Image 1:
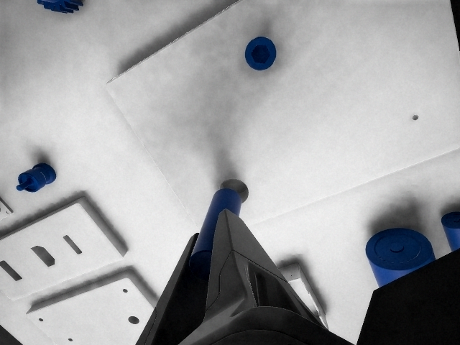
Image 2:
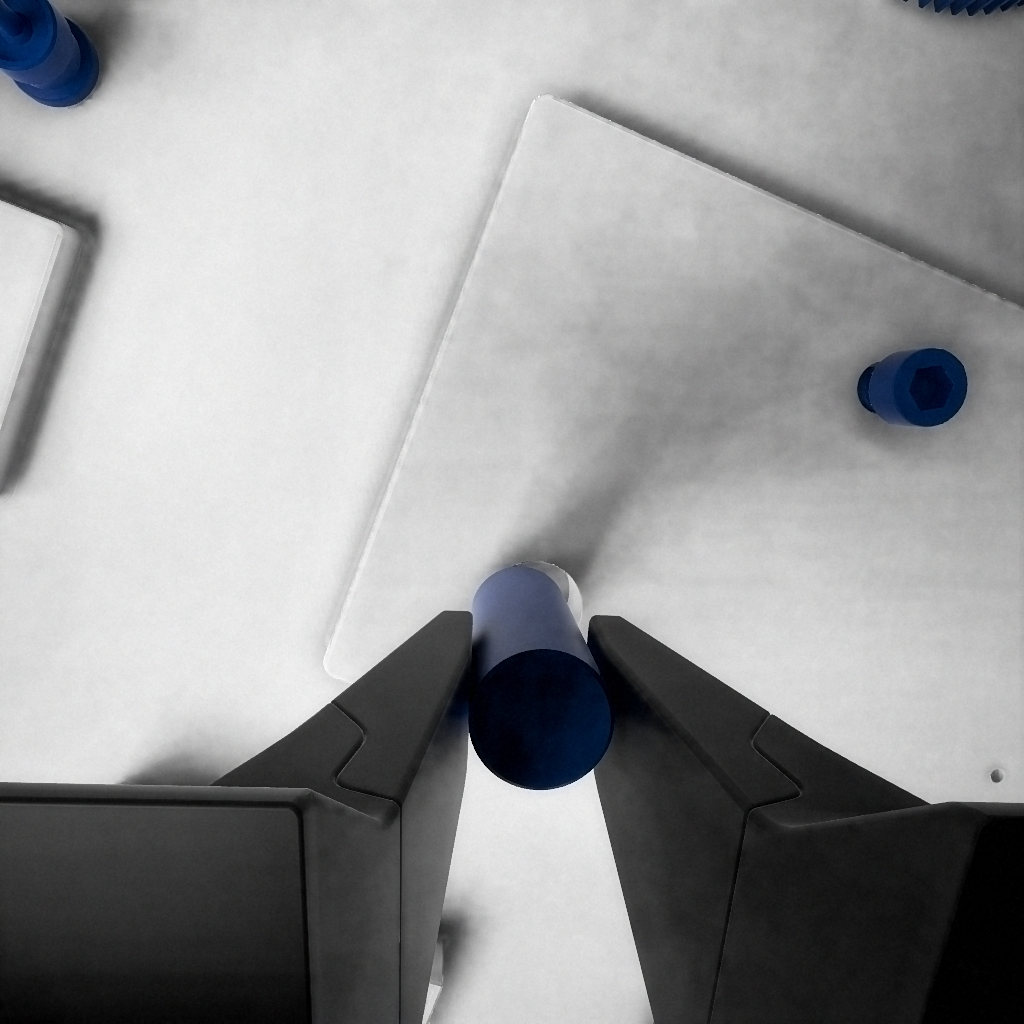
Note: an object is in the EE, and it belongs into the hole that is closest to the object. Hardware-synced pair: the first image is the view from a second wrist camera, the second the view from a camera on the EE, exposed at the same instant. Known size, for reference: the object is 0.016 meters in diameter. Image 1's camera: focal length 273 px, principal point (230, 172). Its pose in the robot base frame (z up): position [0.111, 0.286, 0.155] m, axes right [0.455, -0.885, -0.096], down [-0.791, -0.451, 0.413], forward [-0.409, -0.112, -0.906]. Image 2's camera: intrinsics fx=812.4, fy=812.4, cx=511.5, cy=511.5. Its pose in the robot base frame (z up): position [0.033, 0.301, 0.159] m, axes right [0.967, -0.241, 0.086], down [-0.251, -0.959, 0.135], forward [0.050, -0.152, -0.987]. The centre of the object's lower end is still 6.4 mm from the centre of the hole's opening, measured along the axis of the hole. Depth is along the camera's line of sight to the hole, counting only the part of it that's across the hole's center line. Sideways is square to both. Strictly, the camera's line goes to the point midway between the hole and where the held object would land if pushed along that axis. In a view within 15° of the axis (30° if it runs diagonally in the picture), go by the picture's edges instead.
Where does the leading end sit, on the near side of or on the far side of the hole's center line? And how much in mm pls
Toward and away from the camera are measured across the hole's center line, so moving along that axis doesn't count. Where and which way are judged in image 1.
2.4 mm to the far side
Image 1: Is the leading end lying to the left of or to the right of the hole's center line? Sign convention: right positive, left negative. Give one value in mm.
-2.6
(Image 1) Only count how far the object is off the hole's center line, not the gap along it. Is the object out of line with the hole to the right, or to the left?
left
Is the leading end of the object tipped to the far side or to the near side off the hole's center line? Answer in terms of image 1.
Near side
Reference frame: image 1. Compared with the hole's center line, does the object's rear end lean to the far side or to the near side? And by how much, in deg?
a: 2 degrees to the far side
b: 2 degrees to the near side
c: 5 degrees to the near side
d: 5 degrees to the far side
a
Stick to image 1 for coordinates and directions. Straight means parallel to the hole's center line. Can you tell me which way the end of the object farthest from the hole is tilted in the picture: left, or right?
Left
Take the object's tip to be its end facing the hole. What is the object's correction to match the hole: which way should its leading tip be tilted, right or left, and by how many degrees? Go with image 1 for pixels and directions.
Left, 2 degrees
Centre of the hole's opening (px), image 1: (233, 192)
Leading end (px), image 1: (227, 200)
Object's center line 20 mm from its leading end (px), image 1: (221, 222)
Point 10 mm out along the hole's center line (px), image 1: (231, 201)
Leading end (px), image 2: (518, 612)
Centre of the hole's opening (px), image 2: (534, 608)
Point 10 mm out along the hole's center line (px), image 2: (541, 623)
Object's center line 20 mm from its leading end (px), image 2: (525, 646)
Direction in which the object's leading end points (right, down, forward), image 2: [-0.04, -0.12, 0.99]
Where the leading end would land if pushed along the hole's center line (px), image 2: (515, 603)
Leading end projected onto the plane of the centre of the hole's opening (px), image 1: (228, 195)
